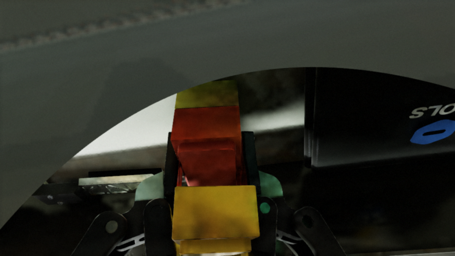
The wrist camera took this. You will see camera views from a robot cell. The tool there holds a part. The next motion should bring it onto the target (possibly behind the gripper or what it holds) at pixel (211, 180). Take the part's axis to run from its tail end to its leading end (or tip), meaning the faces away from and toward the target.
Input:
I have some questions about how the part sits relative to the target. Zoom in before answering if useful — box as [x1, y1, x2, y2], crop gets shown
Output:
[140, 106, 290, 256]
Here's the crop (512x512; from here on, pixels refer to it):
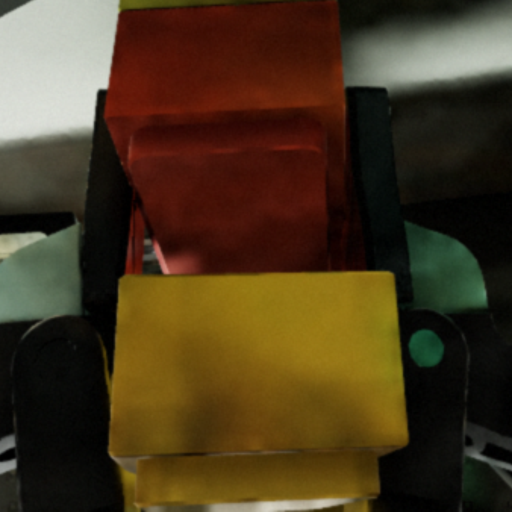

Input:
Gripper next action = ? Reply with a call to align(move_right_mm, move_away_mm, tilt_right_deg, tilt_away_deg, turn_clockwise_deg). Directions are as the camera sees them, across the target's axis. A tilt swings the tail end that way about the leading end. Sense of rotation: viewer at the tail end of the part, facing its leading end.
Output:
align(0.0, -0.3, -1, -10, -8)

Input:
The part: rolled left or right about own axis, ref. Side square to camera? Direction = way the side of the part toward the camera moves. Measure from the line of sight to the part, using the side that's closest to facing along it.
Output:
right

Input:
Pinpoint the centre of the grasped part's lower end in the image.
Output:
[244, 329]

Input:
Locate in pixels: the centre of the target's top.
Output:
[245, 253]

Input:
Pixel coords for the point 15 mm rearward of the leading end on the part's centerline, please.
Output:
[246, 438]

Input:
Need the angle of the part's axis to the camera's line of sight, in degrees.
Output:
79 degrees

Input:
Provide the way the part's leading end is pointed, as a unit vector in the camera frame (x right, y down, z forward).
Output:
[-0.04, -0.88, 0.47]

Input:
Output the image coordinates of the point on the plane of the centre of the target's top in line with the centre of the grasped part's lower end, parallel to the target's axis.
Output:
[245, 254]

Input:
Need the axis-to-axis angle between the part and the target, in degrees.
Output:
10 degrees
